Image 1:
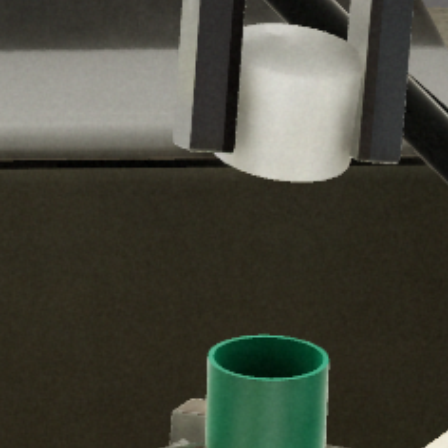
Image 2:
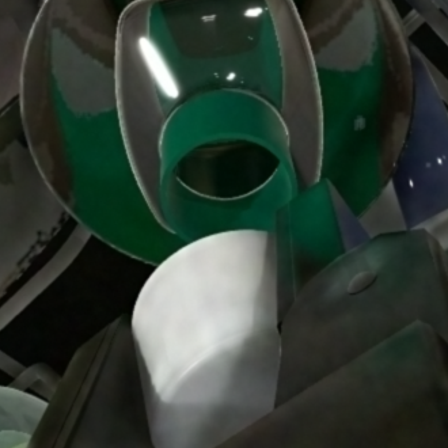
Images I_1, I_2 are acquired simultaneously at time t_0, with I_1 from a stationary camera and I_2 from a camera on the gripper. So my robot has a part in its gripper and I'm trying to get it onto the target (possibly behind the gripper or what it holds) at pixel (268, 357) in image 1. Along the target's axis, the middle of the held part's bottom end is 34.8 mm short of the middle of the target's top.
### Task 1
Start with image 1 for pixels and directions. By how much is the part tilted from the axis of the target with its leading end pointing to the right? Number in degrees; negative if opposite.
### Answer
-7
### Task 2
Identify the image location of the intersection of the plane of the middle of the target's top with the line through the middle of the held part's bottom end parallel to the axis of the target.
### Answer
(273, 350)
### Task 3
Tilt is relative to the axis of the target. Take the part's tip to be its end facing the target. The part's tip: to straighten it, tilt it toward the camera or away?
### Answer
Toward, by 5°.
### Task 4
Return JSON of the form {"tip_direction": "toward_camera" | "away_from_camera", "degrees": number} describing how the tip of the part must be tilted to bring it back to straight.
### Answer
{"tip_direction": "toward_camera", "degrees": 5}
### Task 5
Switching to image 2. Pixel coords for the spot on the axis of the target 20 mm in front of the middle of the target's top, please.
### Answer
(235, 269)
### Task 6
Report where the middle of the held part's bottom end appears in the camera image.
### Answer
(235, 317)
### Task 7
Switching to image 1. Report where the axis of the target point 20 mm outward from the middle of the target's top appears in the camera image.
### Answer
(271, 243)
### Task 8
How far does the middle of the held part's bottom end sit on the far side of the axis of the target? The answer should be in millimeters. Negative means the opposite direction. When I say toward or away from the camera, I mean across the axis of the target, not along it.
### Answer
3
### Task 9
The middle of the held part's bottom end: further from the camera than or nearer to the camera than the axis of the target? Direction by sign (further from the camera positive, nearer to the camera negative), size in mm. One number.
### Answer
3
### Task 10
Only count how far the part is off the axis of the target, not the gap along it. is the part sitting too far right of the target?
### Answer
yes
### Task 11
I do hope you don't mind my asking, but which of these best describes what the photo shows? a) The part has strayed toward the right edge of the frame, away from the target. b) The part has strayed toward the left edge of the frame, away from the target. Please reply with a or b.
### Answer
a
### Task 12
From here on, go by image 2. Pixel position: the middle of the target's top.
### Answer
(229, 195)
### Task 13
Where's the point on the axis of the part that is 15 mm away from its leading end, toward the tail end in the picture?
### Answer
(263, 404)
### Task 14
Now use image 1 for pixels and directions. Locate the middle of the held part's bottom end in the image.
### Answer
(279, 151)
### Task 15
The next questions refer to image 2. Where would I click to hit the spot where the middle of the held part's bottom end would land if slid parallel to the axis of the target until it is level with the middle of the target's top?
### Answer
(224, 177)
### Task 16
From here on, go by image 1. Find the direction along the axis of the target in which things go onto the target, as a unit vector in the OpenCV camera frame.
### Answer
[-0.03, 0.94, 0.35]
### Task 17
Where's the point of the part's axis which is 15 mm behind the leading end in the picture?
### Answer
(293, 67)
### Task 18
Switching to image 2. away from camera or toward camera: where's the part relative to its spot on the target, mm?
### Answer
toward camera, 3 mm
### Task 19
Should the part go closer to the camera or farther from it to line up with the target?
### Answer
Farther
